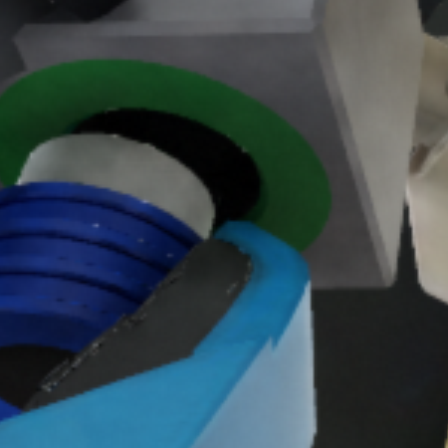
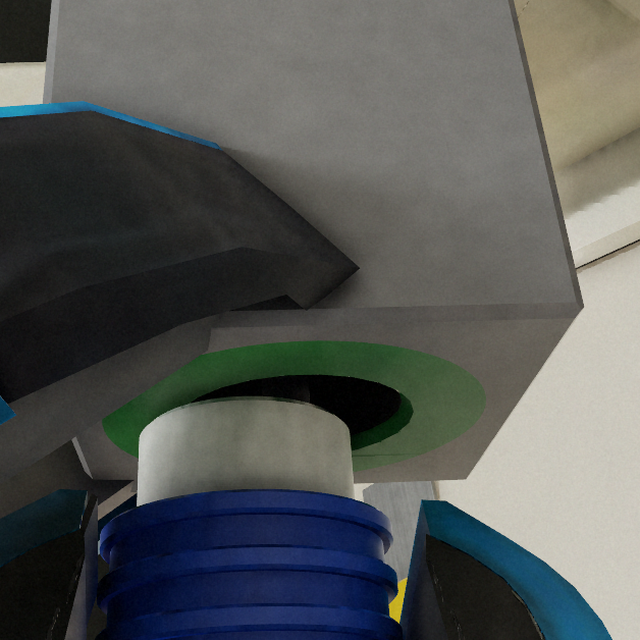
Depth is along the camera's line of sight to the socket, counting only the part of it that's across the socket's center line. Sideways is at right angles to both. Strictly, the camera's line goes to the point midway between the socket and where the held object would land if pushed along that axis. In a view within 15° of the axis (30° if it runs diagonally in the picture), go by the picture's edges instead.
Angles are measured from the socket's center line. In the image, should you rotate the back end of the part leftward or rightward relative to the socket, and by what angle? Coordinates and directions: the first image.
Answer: Rightward, 2°

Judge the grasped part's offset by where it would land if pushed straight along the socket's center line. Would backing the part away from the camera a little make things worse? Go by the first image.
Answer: Yes

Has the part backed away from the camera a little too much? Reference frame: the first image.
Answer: Yes

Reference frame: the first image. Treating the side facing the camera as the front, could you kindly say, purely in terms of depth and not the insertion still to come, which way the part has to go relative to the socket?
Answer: Toward the front

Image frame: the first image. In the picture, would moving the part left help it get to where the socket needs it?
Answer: No
